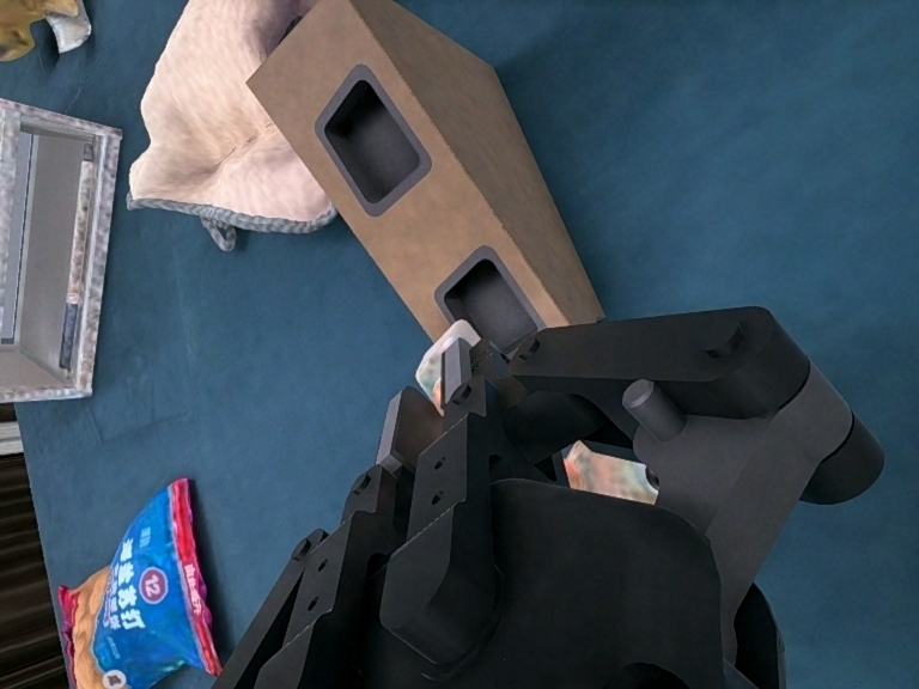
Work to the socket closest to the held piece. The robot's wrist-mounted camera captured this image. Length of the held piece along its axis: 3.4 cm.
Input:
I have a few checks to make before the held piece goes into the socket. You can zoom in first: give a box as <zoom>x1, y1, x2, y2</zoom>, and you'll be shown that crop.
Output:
<zoom>350, 190, 640, 480</zoom>
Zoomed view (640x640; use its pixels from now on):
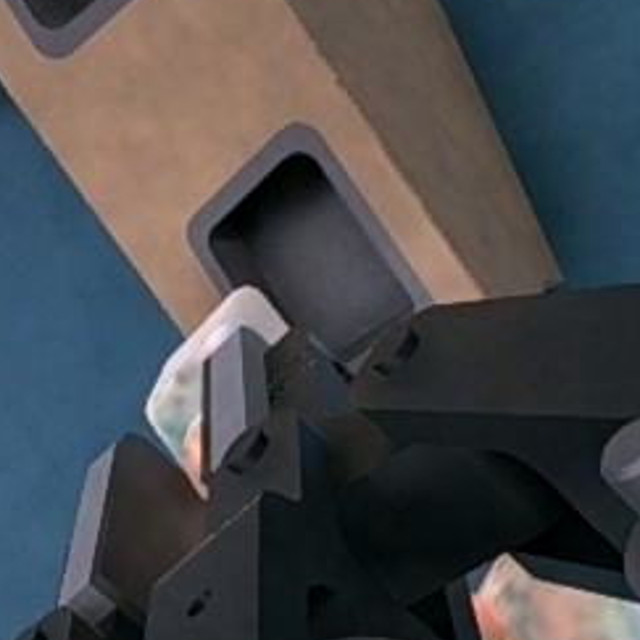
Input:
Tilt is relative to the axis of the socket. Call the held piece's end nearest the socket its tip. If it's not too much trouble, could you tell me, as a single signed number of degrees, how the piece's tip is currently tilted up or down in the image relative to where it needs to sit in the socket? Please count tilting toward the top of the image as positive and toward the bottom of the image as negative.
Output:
-7.5°
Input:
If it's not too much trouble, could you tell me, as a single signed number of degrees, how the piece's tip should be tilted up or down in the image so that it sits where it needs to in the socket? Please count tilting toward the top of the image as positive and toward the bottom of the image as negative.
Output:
+7.5°
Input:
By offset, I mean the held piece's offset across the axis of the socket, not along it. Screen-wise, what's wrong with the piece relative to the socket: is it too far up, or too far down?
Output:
It's too far down on the screen.
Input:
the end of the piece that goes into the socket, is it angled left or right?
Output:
left
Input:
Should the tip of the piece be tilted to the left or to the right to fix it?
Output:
The tip should be tilted to the right.
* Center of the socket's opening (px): [302, 272]
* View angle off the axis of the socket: 25.9 deg
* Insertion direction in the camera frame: [0.31, -0.39, 0.87]
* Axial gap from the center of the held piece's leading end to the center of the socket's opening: 11 mm
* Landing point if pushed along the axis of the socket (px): [275, 363]
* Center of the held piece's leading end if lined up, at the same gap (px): [282, 298]
